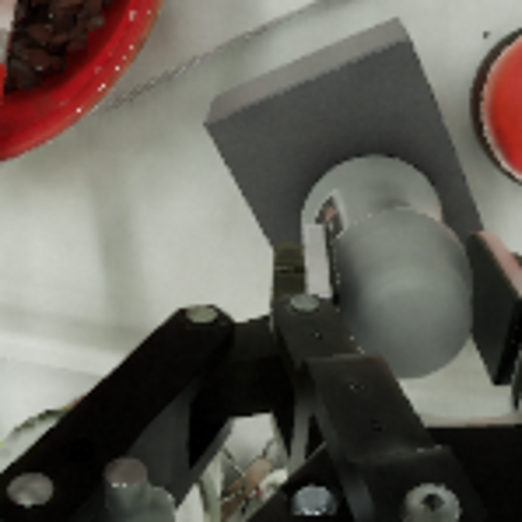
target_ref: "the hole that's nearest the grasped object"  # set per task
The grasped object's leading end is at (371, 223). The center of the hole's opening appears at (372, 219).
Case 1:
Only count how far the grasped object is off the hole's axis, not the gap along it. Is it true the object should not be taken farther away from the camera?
No
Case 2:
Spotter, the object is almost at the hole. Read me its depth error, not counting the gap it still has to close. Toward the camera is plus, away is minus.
+2 mm
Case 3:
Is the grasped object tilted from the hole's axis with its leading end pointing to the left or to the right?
Left
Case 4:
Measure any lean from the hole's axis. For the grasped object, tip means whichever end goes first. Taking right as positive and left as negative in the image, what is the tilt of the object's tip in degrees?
-4°
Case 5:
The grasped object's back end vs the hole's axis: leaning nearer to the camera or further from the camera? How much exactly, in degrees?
9° nearer
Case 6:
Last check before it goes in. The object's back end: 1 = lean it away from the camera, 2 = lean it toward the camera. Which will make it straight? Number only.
1
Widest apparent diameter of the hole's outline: 141 px
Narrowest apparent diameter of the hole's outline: 123 px
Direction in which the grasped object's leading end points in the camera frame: [0.00, -0.31, 0.95]
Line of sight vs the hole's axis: 29°
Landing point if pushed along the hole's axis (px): (370, 213)
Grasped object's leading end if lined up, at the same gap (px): (374, 229)
